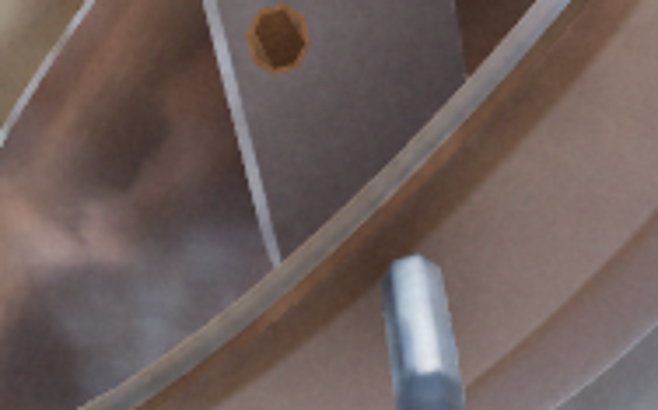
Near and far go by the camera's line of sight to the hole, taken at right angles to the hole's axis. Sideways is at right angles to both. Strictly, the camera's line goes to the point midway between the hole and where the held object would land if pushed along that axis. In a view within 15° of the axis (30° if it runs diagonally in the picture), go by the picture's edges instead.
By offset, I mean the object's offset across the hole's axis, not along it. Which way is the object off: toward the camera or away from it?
Away from the camera, 3.7 mm.
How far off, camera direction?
3.7 mm too far from the camera.
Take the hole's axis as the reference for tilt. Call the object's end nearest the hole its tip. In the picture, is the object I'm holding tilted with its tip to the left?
No
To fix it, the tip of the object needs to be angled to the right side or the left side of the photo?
It needs to be angled to the left side.
